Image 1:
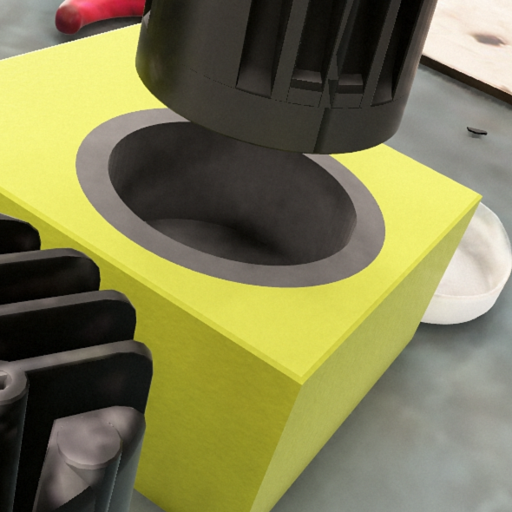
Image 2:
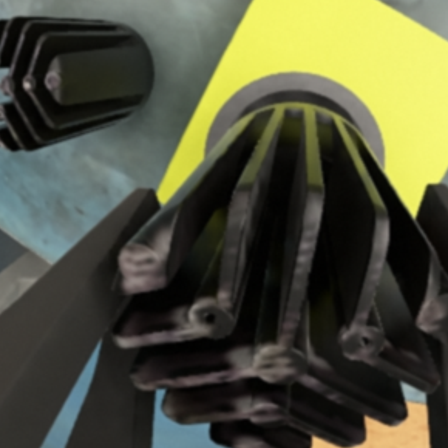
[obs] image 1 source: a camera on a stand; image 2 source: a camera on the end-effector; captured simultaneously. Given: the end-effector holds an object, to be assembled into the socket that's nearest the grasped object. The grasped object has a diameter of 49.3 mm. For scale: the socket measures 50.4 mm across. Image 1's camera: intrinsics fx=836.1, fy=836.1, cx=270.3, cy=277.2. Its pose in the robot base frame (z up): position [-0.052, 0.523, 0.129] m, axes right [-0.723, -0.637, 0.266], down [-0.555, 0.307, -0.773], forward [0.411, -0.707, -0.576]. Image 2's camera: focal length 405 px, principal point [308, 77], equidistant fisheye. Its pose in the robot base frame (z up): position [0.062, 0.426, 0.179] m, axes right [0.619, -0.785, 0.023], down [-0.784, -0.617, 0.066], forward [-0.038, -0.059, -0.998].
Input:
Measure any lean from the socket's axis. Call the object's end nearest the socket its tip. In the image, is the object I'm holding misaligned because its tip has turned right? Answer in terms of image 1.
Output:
Yes

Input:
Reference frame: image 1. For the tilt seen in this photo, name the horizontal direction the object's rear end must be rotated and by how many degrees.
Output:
Right, 2.9°

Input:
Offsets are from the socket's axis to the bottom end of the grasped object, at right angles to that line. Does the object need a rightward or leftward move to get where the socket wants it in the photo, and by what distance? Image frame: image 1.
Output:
Leftward, 1 mm

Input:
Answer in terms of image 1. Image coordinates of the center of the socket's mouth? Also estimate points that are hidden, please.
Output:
[235, 186]

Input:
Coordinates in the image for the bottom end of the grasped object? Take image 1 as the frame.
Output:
[270, 85]

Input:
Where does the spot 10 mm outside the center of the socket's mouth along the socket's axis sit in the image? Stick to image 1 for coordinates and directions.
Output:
[248, 142]

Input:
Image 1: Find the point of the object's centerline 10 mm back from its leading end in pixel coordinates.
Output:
[282, 33]

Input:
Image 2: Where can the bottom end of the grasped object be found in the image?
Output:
[293, 187]

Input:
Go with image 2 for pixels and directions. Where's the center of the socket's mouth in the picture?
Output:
[294, 163]

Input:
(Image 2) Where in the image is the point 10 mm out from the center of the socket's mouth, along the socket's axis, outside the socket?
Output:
[294, 172]

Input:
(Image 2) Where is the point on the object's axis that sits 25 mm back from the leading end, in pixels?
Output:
[291, 218]

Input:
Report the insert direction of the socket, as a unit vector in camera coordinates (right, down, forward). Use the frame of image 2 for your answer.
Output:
[-0.02, -0.07, 1.00]

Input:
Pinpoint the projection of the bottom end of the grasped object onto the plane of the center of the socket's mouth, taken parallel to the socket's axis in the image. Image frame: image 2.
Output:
[294, 166]

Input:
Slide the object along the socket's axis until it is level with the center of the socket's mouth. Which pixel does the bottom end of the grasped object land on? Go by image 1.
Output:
[240, 187]

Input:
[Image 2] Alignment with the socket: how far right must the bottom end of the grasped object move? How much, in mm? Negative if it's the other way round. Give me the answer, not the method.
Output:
0
